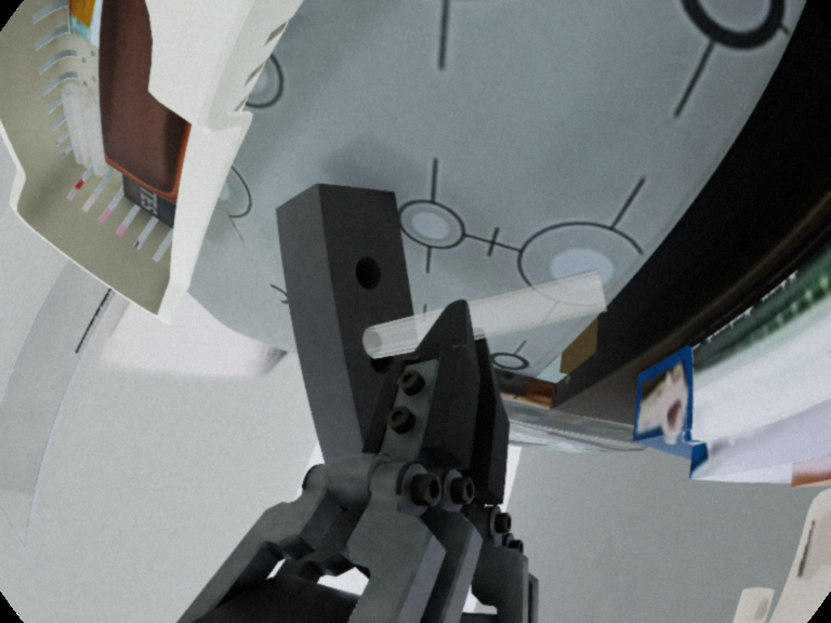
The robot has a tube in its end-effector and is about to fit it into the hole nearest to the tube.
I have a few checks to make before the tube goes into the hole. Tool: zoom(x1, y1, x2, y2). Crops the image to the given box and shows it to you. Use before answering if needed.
zoom(310, 290, 450, 430)
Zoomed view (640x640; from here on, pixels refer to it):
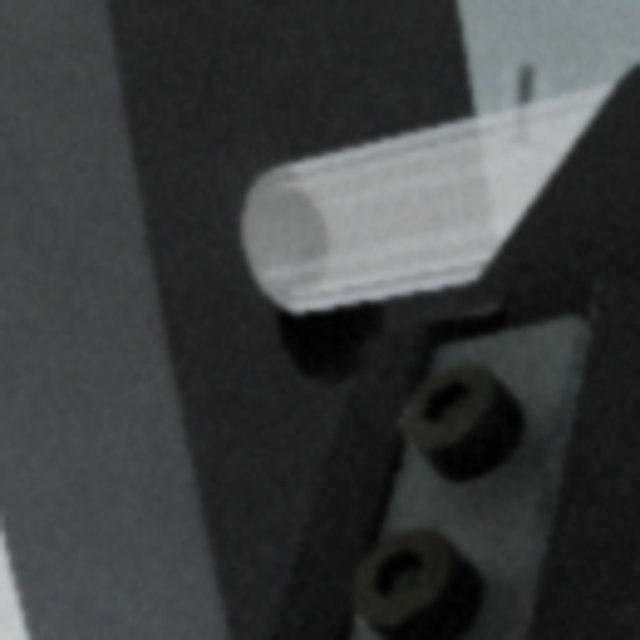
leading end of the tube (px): (292, 239)
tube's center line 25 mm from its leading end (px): (527, 188)
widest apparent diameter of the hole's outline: 149 px
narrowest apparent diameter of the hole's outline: 107 px
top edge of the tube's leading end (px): (284, 167)
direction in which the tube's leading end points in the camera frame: [-0.82, 0.22, 0.53]
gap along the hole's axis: 1.8 mm
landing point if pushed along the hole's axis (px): (278, 239)
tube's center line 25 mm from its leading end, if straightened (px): (511, 238)
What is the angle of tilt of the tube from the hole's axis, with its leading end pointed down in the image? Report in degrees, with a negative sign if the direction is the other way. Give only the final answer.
+9.4
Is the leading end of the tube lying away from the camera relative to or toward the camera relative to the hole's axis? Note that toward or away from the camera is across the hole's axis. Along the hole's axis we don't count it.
toward
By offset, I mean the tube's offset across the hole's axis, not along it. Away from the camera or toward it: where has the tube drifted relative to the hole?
Toward it
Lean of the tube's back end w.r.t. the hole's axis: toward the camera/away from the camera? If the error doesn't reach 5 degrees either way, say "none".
away
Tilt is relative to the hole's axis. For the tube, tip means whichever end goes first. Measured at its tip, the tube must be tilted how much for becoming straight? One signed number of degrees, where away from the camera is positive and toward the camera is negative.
+6.1°
